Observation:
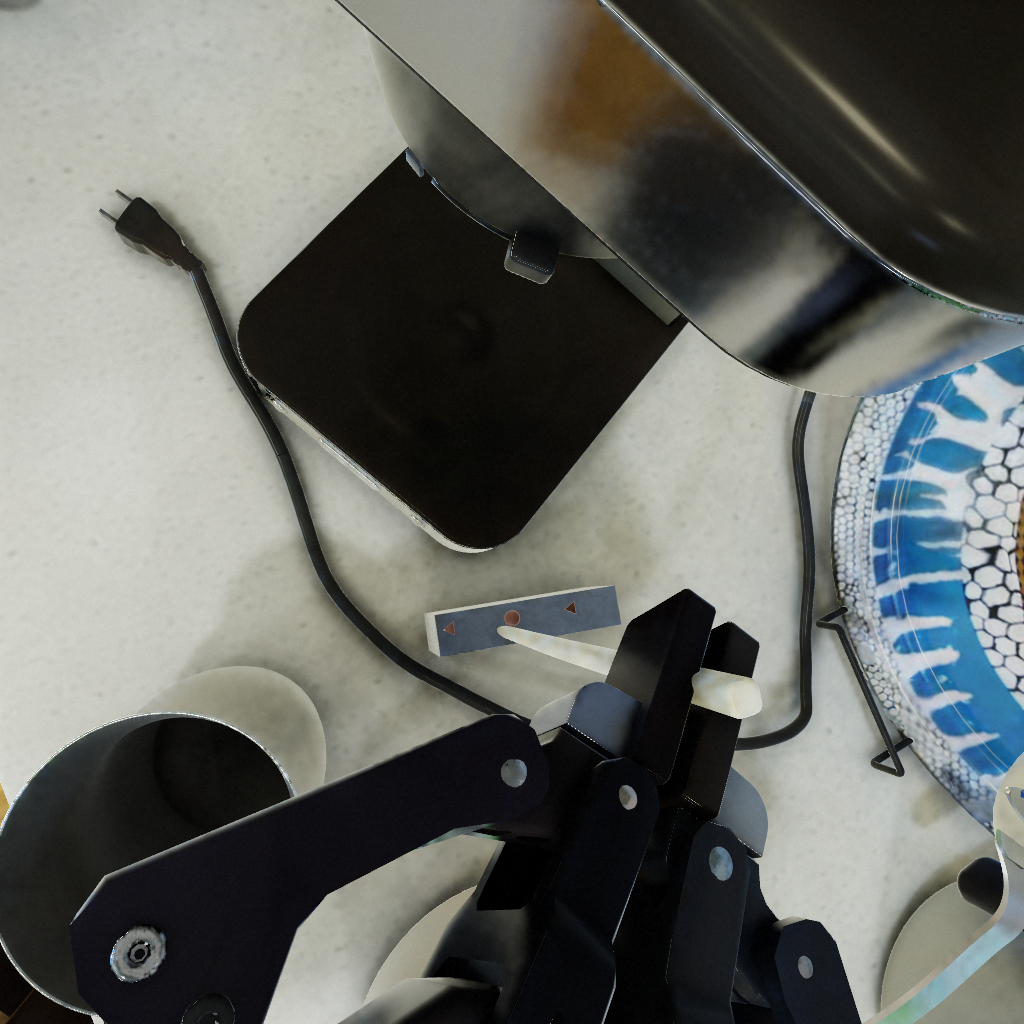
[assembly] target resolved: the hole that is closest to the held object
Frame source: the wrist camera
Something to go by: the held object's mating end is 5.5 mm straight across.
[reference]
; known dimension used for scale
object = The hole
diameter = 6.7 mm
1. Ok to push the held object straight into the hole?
Not yet. Move the held object 9 mm right and 5 mm up in the image. Then slide it straight in.
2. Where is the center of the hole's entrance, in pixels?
(512, 618)
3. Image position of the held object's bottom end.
(499, 629)
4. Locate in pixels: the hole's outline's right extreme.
(519, 618)
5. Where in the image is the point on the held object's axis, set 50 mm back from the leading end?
(521, 636)
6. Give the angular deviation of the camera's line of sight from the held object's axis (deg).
11 degrees
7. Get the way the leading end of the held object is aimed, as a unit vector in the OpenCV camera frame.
[-0.19, 0.11, 0.97]
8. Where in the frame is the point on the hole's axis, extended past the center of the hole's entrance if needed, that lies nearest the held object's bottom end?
(517, 618)
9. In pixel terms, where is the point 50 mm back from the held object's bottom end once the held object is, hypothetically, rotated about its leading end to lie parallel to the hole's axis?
(525, 634)
